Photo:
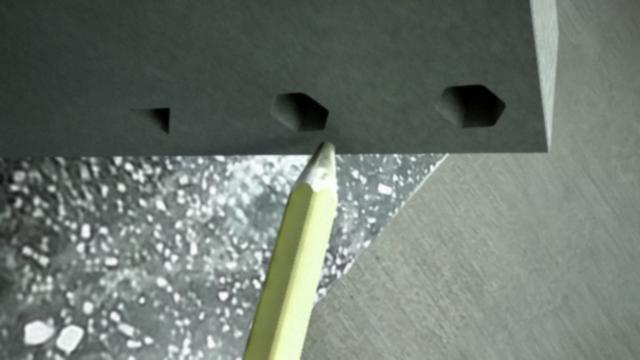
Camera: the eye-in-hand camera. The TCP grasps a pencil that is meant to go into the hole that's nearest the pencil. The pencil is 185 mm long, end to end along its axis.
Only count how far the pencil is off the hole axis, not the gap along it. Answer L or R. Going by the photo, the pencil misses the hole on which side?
R
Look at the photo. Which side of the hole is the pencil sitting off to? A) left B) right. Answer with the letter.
B
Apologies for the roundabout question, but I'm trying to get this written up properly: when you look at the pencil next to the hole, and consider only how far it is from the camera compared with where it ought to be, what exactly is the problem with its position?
It's too far from the camera
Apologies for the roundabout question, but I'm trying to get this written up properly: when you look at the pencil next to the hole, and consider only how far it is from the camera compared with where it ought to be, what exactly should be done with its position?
Move it closer to the camera
